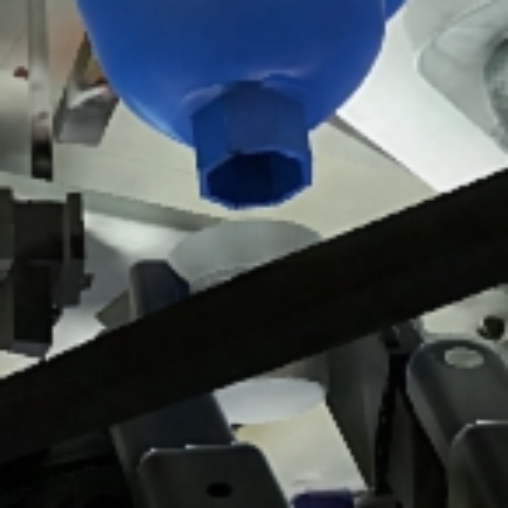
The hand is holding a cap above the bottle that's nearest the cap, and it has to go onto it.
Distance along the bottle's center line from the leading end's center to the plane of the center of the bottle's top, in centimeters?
1.61 cm

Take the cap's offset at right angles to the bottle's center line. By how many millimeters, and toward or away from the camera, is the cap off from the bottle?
4.3 mm toward the camera.

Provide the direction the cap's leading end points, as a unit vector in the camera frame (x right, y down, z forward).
[-0.02, -0.87, 0.49]

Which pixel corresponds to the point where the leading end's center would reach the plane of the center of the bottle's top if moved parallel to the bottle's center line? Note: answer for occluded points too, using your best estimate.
[235, 167]

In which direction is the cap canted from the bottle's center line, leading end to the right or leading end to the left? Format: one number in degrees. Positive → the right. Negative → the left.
0

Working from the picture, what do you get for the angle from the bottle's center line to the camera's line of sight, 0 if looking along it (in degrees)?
59°

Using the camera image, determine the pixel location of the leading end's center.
[247, 257]

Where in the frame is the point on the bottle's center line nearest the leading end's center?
[268, 267]

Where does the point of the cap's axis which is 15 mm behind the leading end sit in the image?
[258, 348]

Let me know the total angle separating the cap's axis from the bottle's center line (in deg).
0°
